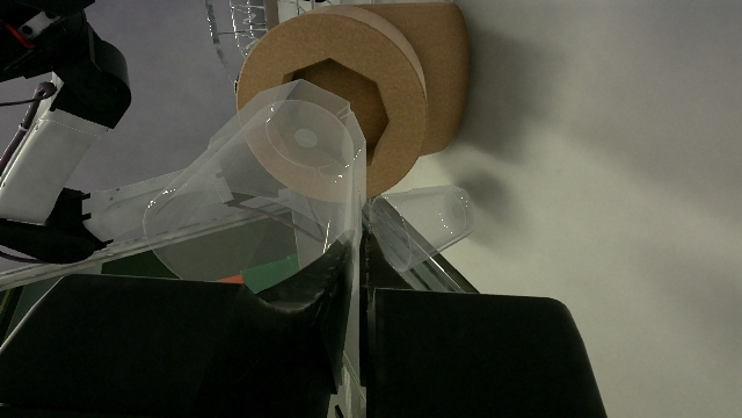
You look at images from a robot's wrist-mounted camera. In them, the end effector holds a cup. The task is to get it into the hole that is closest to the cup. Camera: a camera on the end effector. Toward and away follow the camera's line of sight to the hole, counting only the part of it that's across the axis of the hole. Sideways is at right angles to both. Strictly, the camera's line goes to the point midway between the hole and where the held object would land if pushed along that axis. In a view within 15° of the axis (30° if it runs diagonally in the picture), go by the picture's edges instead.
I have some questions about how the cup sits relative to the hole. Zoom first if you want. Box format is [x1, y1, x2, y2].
[120, 0, 480, 360]
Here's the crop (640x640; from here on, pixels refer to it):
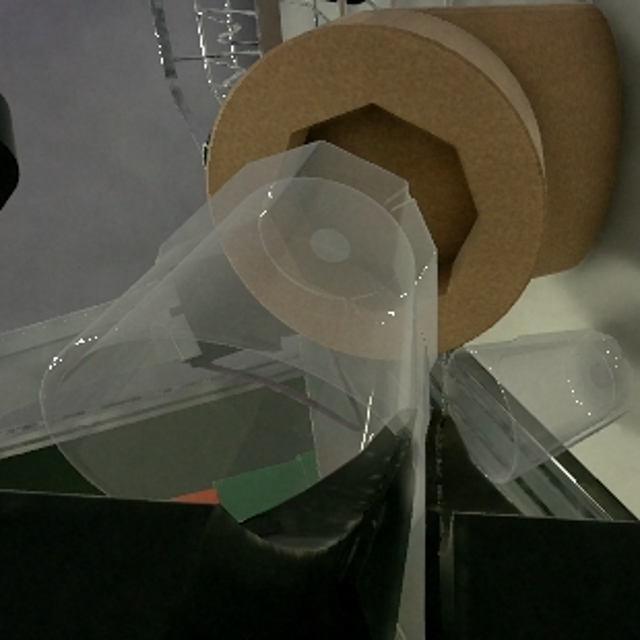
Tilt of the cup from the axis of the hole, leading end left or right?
Left
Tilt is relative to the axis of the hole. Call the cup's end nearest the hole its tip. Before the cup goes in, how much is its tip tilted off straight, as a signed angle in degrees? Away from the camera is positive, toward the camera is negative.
-10.2°
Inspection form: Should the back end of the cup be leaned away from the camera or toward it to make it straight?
The back end should be leaned 10.2° toward the camera.
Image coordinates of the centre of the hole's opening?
(374, 218)
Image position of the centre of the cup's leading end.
(333, 238)
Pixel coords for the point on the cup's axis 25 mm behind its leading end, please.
(313, 288)
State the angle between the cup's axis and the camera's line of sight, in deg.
38.3
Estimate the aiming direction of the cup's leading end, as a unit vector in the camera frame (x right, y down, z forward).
[0.11, -0.72, 0.68]
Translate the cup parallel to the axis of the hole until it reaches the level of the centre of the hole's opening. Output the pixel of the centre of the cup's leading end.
(348, 213)
